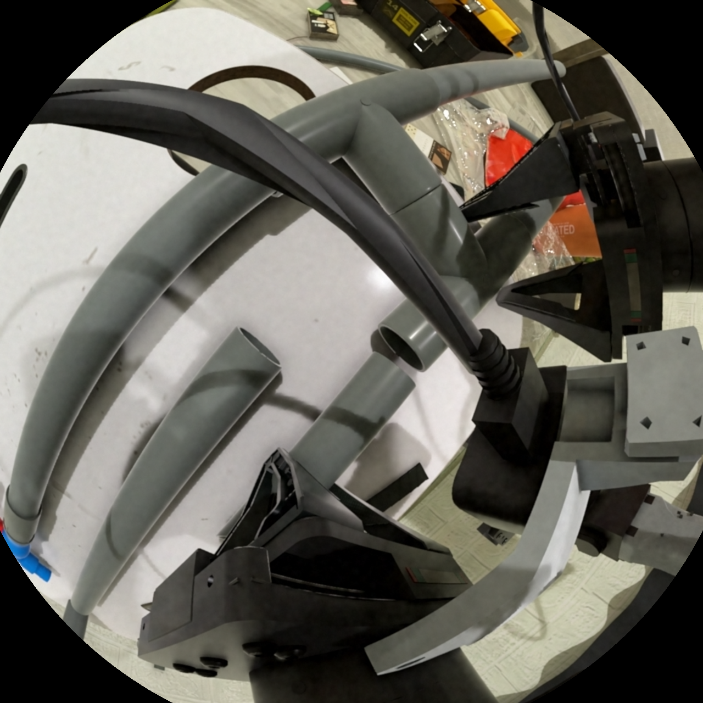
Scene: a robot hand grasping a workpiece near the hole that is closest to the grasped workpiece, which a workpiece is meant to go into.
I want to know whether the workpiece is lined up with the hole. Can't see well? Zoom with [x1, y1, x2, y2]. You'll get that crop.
[270, 260, 500, 490]
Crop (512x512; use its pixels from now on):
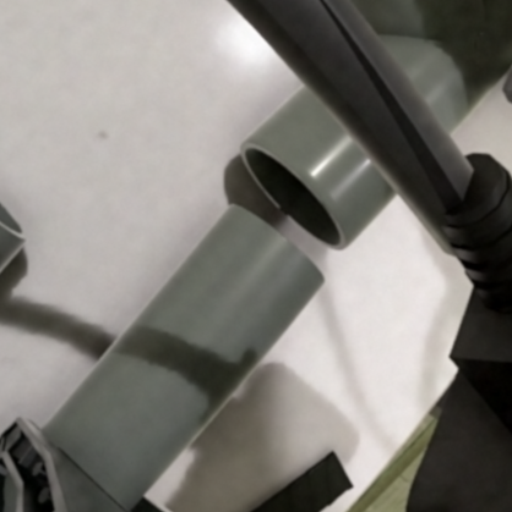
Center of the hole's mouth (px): [292, 197]
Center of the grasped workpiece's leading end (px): [277, 243]
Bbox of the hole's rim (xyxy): [247, 147, 340, 243]
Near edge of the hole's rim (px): [304, 183]
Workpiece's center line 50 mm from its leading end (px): [127, 422]
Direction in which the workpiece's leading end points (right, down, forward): [0.64, -0.76, 0.10]
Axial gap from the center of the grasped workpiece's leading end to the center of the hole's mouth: 9 mm
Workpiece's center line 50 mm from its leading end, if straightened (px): [105, 404]
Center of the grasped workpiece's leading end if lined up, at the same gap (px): [262, 226]
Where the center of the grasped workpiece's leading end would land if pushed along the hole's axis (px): [306, 214]
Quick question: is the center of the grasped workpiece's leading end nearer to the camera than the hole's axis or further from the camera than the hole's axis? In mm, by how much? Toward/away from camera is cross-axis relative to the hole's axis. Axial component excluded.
Further, 2 mm
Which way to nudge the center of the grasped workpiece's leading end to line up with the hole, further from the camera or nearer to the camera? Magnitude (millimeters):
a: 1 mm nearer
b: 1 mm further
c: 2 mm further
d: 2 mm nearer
d
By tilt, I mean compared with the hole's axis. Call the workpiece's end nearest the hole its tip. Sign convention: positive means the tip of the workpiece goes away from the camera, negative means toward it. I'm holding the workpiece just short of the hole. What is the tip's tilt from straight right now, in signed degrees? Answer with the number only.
-2
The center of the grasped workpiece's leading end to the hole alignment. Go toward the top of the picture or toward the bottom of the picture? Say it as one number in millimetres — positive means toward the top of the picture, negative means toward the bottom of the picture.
+5
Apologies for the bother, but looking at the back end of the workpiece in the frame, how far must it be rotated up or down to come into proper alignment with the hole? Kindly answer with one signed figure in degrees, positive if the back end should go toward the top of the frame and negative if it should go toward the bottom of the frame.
+7°
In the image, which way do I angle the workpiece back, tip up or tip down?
Tip down
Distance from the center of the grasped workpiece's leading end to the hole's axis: 5 mm
